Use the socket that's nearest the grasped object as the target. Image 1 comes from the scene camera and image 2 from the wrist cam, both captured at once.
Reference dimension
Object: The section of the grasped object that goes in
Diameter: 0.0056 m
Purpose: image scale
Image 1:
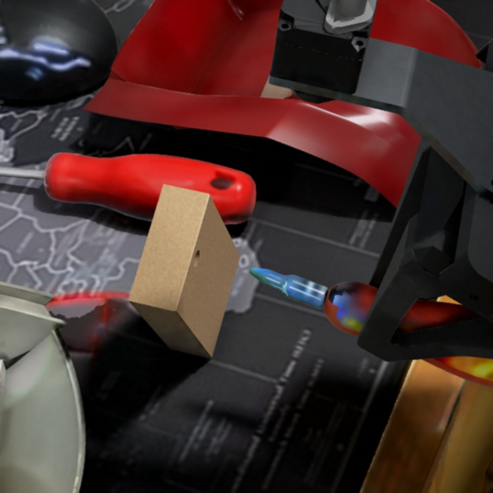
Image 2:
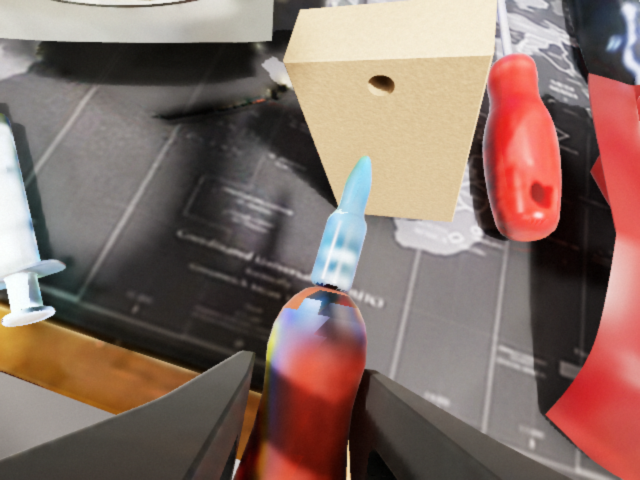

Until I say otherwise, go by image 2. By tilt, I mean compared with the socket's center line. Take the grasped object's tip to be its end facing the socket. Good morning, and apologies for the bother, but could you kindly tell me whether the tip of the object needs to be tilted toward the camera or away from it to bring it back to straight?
Away

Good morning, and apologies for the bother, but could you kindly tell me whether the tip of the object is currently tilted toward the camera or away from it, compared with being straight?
Toward
